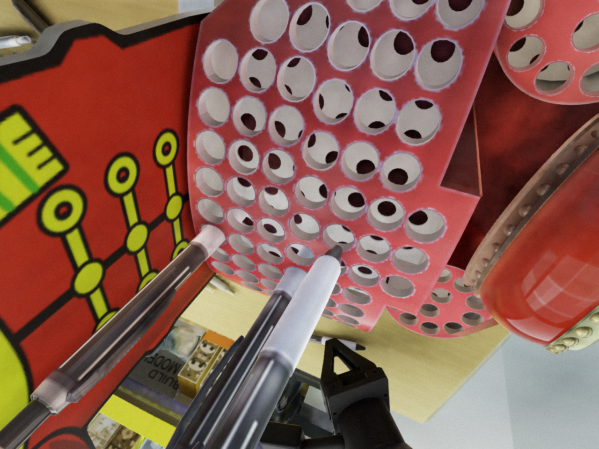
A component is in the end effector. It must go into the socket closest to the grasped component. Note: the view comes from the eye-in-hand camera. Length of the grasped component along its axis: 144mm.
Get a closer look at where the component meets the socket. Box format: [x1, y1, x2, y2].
[290, 210, 410, 330]
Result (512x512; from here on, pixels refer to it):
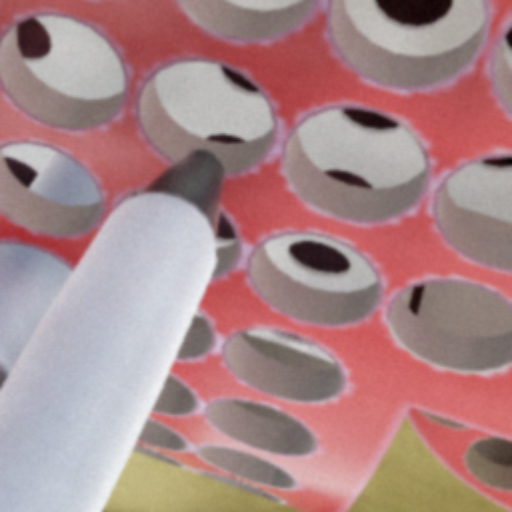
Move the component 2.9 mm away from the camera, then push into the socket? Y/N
No. That move goes the wrong way. Swing the component's tail end 3.2 degrees right and 2.4 degrees away from the camera, pivoting on its leading end. Shift the component 2.9 mm towards the camera. Then push it straight in.
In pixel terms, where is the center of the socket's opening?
[204, 117]
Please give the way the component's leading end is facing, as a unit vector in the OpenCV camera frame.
[0.38, -0.50, 0.78]
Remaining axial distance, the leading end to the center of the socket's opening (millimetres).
2.2 mm
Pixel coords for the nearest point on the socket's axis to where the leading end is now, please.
[198, 131]
